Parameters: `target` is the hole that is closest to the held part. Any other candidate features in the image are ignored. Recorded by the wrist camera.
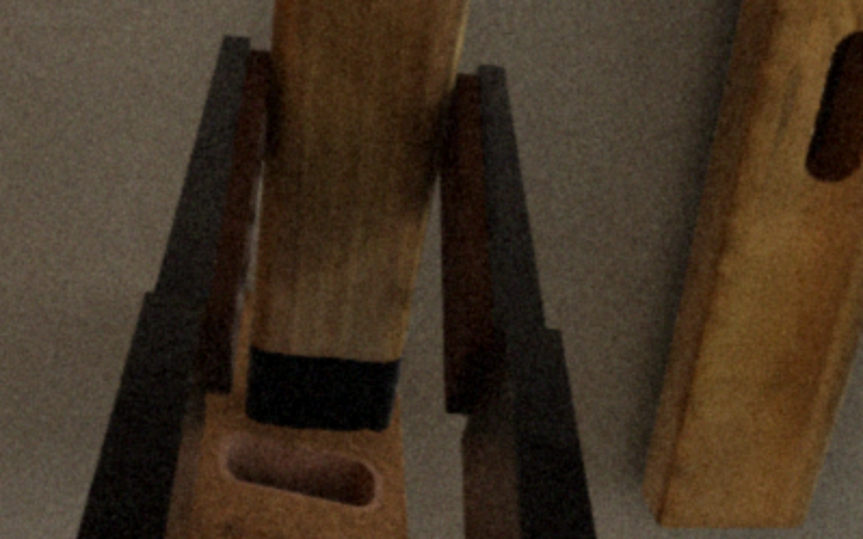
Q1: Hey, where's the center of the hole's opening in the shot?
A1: (302, 470)
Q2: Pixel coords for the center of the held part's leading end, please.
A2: (318, 410)
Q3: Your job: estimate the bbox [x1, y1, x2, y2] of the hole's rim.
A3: [226, 435, 374, 506]
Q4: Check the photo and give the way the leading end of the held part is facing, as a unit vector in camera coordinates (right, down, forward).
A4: [-0.13, 0.80, 0.59]
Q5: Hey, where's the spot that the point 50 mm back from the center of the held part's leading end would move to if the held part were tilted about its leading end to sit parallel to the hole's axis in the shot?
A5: (405, 176)
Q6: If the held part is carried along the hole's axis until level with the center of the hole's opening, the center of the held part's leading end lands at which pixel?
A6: (304, 446)
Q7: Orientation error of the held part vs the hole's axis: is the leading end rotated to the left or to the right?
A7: Right
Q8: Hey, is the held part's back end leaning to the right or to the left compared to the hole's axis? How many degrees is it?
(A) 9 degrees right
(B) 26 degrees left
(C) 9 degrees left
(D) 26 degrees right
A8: C
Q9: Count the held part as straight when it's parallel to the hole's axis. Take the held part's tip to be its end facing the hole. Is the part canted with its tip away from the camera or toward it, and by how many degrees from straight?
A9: Tip away from the camera, 10°
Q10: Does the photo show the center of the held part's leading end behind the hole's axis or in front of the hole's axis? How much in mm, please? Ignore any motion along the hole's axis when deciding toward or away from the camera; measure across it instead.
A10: Behind, 6.2 mm
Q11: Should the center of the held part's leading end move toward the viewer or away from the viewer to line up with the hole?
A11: Toward
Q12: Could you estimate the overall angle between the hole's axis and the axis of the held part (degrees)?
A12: 14 degrees
